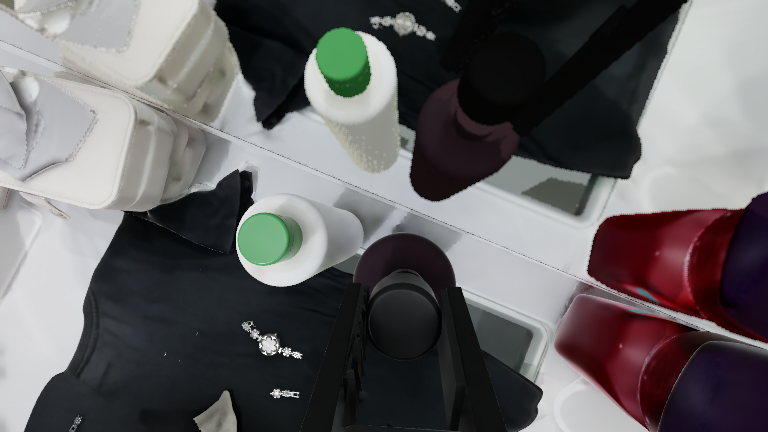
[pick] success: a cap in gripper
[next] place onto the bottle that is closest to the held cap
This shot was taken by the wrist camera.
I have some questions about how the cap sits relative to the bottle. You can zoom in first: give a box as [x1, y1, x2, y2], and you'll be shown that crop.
[320, 230, 440, 350]
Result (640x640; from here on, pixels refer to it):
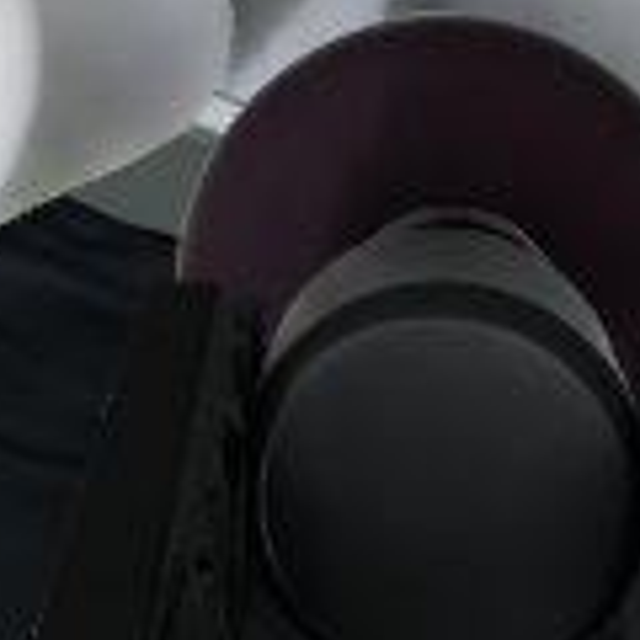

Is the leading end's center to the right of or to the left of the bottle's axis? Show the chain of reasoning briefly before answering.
Leading end at [440, 404], bottle at [453, 342]
Gap along the axis ≈ 18.9 mm
Pushed straight on, it lands at [438, 357]
Its miss has a component of 14.9 px to the left
Scale that way ≈ 9.37 px/mm
Offset = 14.9 / 9.37 = 1.6 mm
Final answer: Left

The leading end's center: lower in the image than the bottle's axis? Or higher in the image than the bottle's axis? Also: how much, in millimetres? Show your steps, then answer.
Leading end at [440, 404], bottle at [453, 342]
Gap along the axis ≈ 18.9 mm
Pushed straight on, it lands at [438, 357]
Its miss has a component of 15.2 px toward the bottom of the picture
Scale that way ≈ 9.45 px/mm
Offset = 15.2 / 9.45 = 1.6 mm
Final answer: 1.6 mm lower

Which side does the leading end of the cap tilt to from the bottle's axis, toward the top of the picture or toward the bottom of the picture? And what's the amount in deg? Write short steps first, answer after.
Leading end at [440, 404]
20 mm back along its center line: [442, 484]
If it were straight, that would be at [442, 469]
The difference has a component of 15.0 px toward the bottom of the picture
At about 12.43 px/mm, that's 15.0 / 12.43 = 1.2 mm
Its back end leans asin(1.2 / 20) = 3° that way, so its leading end points toward the top of the picture
Final answer: 3 deg up
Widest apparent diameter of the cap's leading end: 362 px
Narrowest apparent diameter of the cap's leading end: 353 px
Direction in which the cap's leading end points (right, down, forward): [0.05, -0.02, 1.00]
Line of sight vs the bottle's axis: 13 deg
